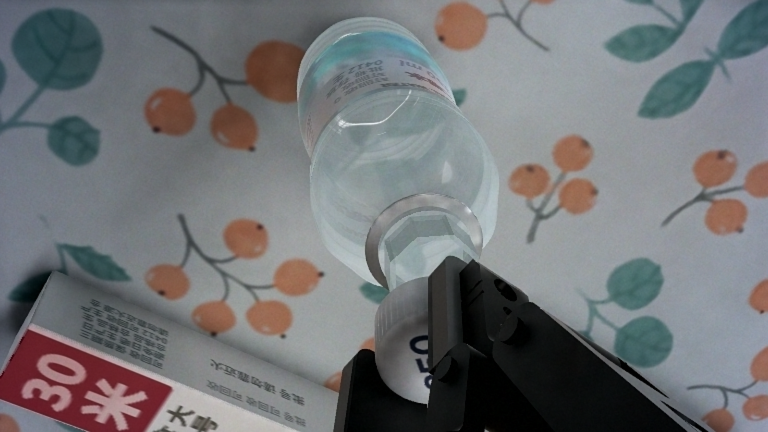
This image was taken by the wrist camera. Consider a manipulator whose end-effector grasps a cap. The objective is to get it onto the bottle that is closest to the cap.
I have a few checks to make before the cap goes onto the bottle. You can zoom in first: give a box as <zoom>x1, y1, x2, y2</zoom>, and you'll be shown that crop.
<zoom>330, 150, 560, 380</zoom>
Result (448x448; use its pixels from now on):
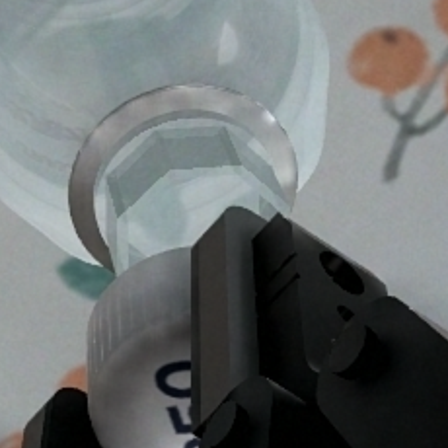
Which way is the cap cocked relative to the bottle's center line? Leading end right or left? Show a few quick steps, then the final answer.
Leading end at x=198, y=338
10 mm back along its center line: x=205, y=386
If it were straight, that would be at x=213, y=384
The difference has a component of 8.5 px left
At about 7.98 px/mm, that's 8.5 / 7.98 = 1.1 mm
Its rear end leans asin(1.1 / 10) = 6° that way, so its leading end points right
Answer: right
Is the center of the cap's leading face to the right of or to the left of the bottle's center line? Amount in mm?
left, 4.4 mm
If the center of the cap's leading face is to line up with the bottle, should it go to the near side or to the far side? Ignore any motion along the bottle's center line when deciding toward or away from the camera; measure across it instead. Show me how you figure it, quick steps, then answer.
Leading end at x=198, y=338, bottle at x=203, y=244
Gap along the axis ≈ 5.7 mm
Pushed straight on, it lands at x=191, y=314
Its miss has a component of 62.4 px to the far side
Scale that way ≈ 6.25 px/mm
Offset = 62.4 / 6.25 = 10.0 mm
Answer: near side
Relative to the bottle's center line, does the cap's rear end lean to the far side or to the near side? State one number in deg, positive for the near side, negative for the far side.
0
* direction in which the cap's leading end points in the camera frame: [-0.03, -0.49, 0.87]
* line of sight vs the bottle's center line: 34°
